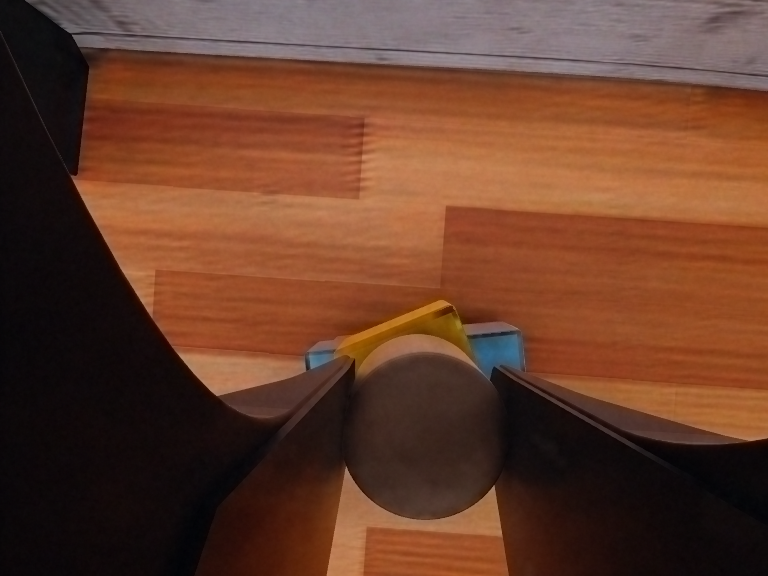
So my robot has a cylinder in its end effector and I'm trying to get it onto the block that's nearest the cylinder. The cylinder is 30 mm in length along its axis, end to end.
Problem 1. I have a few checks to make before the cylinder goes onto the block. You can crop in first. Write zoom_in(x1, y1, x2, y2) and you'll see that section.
zoom_in(270, 286, 560, 576)
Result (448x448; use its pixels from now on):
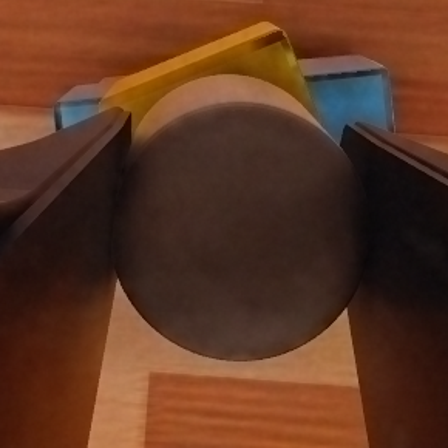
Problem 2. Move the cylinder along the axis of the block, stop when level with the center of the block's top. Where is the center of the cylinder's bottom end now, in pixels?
(226,170)
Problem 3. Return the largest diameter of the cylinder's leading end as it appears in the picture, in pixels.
206
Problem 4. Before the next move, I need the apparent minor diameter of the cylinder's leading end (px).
204
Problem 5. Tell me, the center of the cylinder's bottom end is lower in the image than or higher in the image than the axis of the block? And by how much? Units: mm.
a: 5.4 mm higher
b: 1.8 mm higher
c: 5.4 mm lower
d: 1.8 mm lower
d
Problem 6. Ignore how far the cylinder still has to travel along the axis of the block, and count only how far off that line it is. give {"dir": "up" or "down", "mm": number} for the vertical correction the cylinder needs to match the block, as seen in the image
{"dir": "up", "mm": 1.8}
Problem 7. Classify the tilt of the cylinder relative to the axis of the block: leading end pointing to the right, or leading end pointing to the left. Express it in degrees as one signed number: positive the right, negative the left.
-0.3
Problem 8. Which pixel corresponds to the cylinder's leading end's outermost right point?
(331,176)
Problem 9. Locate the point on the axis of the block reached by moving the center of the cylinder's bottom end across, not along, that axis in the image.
(228,163)
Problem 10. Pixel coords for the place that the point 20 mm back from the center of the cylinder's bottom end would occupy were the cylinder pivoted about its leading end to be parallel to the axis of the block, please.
(233,210)
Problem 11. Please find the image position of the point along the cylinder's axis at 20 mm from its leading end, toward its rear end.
(234,210)
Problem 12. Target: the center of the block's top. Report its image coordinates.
(226,157)
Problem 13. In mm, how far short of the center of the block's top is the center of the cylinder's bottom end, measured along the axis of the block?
Unclear when looking along the axis: roughly 0 to 11 mm. A look from the side would settle it.
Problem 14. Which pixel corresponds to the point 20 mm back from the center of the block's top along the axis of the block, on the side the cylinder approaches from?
(232,186)
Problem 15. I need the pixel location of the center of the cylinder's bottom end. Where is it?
(227,176)
